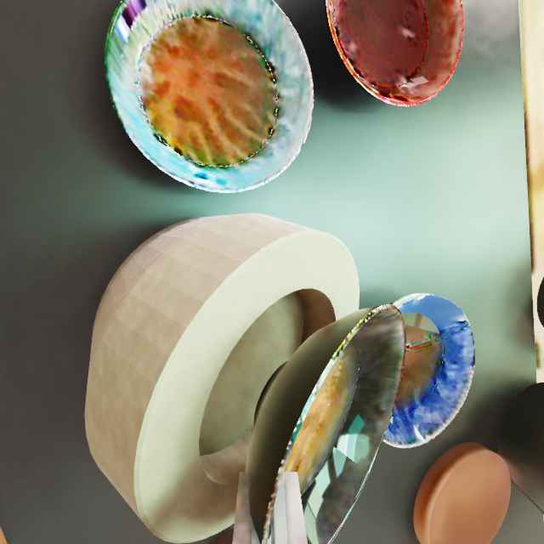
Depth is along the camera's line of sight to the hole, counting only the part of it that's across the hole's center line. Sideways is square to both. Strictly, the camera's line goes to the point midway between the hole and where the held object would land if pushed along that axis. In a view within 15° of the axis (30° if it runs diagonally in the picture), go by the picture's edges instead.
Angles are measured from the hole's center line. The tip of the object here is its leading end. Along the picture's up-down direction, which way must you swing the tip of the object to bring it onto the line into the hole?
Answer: Upward
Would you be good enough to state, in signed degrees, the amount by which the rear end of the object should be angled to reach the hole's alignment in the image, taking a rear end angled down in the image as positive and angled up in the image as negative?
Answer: +3°
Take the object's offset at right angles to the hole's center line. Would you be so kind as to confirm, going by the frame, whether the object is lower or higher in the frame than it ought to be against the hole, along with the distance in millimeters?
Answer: Lower, 3.6 mm
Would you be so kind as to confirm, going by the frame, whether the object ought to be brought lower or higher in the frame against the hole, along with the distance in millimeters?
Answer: Higher, 3.6 mm
